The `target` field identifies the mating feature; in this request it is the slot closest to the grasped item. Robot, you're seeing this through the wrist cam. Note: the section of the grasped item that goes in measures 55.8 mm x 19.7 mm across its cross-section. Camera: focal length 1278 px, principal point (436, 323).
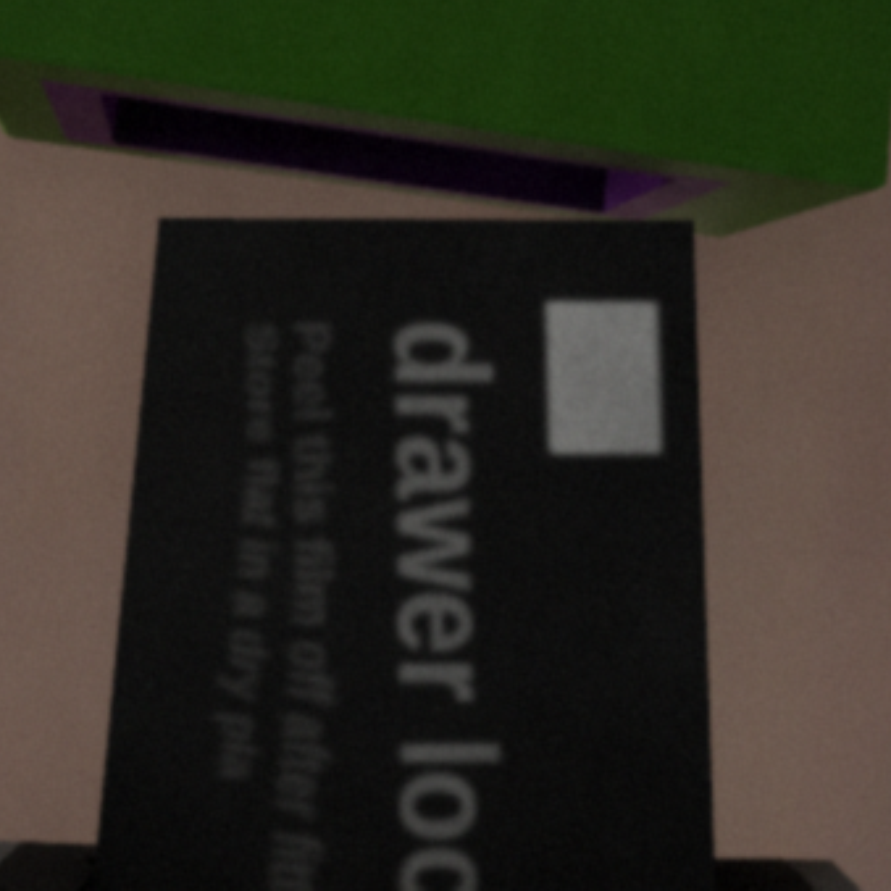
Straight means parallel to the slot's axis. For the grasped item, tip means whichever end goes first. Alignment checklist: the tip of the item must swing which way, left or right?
right

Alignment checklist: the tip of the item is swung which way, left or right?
left

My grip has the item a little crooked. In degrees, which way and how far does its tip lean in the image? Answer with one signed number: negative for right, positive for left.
5°

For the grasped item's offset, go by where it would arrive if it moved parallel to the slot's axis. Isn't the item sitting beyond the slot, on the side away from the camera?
No

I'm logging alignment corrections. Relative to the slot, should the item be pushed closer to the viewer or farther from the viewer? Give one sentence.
It should be pushed farther from the viewer.

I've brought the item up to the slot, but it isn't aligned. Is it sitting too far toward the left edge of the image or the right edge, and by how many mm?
The right edge, 5.6 mm

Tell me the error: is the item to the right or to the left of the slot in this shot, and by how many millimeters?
To the right, 5.6 millimeters

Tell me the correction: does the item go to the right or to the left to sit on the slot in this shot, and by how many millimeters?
To the left, 5.6 millimeters
